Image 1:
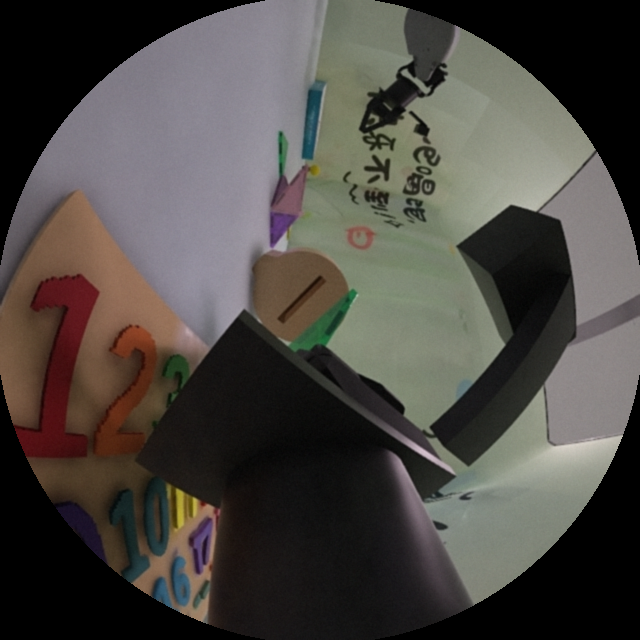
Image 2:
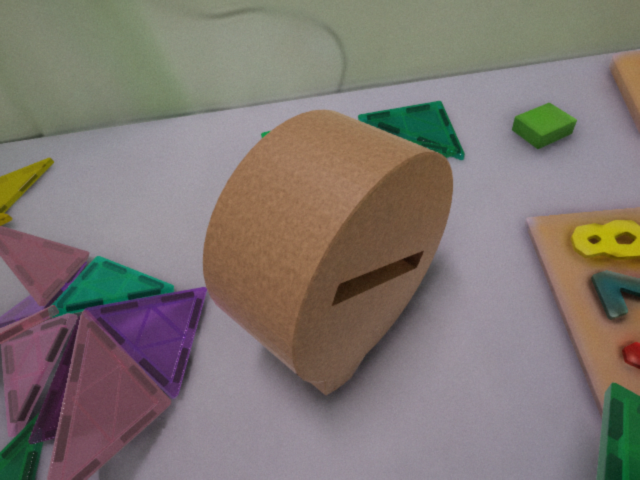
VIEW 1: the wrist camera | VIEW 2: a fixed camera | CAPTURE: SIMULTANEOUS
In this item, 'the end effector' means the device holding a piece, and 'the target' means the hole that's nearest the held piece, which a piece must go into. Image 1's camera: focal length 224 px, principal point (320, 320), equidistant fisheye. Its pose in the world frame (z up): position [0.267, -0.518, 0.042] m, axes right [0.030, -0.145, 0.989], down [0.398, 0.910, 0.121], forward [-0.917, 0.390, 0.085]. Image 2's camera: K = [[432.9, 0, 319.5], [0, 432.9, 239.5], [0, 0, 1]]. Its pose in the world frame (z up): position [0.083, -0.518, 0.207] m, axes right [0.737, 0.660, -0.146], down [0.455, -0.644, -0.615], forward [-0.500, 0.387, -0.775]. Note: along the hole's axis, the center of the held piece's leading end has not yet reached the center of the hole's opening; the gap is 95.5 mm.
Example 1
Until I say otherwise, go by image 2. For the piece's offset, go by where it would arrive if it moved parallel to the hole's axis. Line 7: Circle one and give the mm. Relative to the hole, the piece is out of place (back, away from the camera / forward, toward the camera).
Forward, toward the camera, 24.5 mm

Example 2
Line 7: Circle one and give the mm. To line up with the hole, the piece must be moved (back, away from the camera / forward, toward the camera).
Back, away from the camera, 24.5 mm

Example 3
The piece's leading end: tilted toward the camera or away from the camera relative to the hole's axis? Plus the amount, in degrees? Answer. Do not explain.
Toward, 3°

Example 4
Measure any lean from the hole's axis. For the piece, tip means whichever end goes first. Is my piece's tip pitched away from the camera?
No.

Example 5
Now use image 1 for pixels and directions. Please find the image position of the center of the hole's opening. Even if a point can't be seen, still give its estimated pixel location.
(300, 300)

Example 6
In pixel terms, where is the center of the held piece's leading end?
(320, 320)

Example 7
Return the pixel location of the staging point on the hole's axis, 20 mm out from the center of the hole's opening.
(299, 306)

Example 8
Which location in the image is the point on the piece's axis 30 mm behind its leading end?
(320, 340)

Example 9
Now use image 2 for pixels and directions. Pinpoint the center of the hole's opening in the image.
(384, 274)

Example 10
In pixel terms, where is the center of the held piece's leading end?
(603, 437)

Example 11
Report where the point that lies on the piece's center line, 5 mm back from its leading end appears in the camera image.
(621, 448)

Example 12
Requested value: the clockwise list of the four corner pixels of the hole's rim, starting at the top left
(339, 284), (424, 250), (416, 267), (331, 306)

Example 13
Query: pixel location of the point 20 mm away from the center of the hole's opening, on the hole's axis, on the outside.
(421, 297)

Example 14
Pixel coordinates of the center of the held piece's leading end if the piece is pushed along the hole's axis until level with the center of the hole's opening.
(356, 279)

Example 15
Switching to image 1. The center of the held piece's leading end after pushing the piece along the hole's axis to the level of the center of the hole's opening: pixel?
(318, 288)
